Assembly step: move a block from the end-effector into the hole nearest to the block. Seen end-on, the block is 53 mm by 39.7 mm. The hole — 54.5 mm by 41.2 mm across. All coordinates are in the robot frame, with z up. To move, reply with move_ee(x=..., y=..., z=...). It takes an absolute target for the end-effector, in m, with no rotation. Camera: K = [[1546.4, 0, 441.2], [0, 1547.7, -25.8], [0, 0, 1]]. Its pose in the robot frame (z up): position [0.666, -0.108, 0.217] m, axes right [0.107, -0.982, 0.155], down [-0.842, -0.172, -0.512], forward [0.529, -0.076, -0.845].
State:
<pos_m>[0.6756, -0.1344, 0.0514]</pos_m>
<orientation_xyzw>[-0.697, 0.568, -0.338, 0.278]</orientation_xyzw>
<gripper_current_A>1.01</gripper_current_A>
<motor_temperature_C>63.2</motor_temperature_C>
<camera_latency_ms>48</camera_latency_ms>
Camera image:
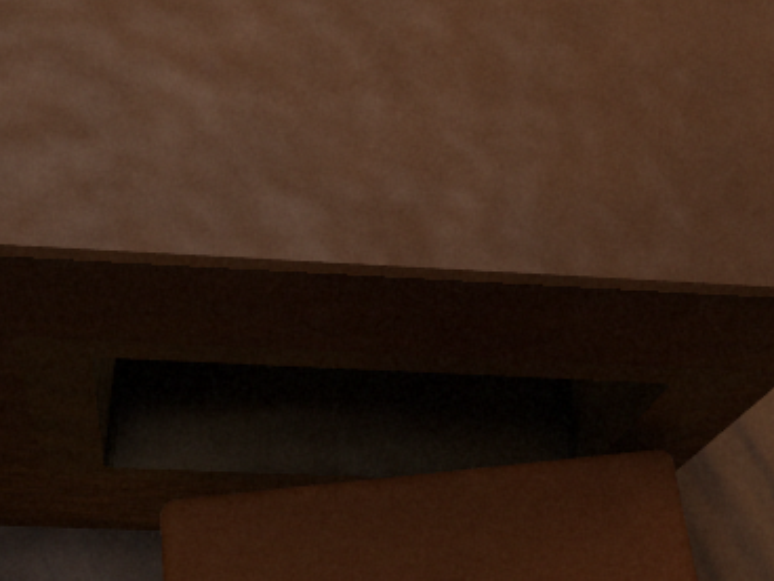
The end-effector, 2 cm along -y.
move_ee(x=0.6756, y=-0.1544, z=0.0514)
